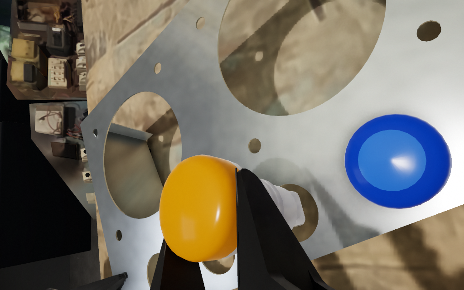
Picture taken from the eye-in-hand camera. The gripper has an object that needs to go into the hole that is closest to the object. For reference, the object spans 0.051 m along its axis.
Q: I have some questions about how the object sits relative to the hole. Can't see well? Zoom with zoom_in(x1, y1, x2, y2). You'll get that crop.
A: zoom_in(180, 100, 370, 290)
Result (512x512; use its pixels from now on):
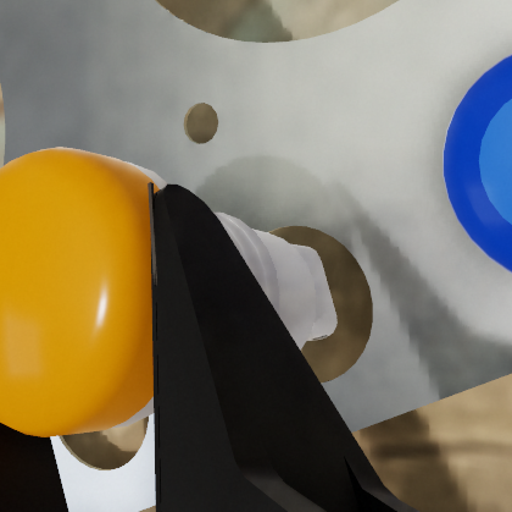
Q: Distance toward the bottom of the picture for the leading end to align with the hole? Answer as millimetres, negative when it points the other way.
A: 0
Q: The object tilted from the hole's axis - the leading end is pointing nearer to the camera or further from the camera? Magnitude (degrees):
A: nearer, 2°
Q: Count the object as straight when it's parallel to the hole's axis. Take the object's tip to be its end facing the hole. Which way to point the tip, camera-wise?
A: Away from the camera.
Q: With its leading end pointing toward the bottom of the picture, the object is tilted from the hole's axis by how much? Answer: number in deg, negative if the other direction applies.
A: 8
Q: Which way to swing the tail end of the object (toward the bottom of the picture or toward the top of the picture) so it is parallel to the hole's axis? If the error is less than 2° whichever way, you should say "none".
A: down
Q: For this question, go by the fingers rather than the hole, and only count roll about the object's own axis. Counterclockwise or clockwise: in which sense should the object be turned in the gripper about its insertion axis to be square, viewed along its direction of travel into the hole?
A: Counterclockwise
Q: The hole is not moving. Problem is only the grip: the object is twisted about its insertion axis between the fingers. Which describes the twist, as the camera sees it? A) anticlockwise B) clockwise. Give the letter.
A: B
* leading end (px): x=290, y=302
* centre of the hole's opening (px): x=298, y=304
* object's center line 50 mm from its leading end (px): x=12, y=284
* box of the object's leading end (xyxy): [240, 247, 346, 356]
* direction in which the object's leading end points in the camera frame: [0.65, 0.19, 0.74]
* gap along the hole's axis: 2 mm
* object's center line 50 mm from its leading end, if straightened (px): x=33, y=357
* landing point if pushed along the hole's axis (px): x=296, y=301
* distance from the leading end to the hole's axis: 0 mm
